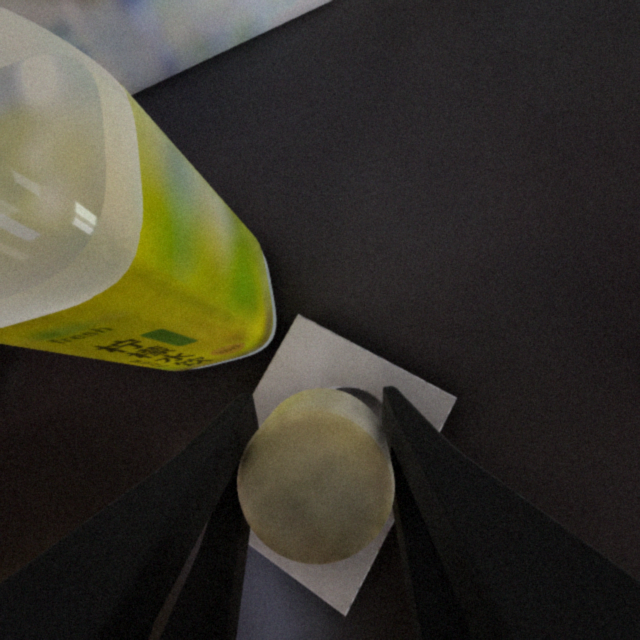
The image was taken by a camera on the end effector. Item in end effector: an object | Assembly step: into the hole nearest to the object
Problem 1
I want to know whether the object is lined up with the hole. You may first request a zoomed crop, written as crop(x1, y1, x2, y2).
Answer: crop(160, 320, 430, 590)
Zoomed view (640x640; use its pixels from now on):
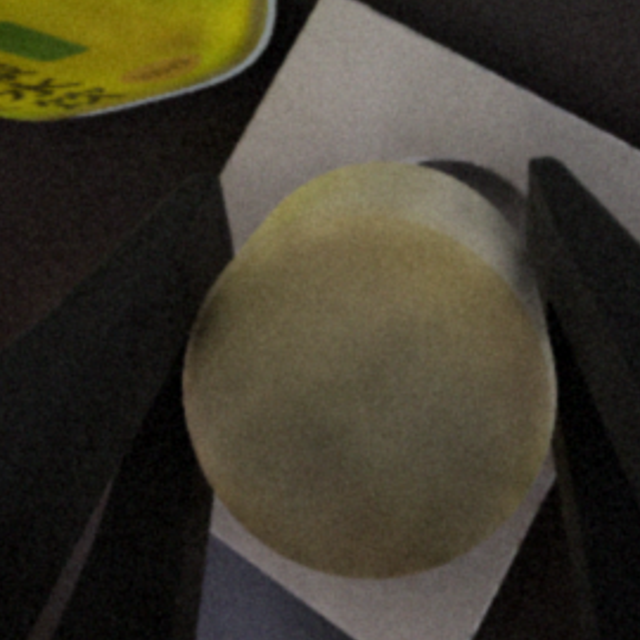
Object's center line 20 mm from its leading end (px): (367, 396)
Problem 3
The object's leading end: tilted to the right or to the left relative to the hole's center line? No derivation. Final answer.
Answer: Left
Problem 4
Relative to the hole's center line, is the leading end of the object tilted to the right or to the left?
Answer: Left
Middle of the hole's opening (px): (431, 288)
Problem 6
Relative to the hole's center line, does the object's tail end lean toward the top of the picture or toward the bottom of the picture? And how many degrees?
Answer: Down, 14°
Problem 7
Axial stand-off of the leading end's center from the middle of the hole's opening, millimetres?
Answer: Unclear when looking along the axis: probably 33 to 49 mm. A side view would settle it.
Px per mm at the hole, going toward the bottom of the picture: 7.1
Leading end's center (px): (385, 315)
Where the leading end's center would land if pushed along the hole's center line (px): (432, 289)
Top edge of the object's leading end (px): (381, 160)
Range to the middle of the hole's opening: 14.6 cm
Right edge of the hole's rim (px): (565, 290)
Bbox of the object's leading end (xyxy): [233, 161, 540, 468]
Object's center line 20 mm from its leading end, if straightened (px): (342, 338)
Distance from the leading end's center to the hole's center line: 0.3 mm
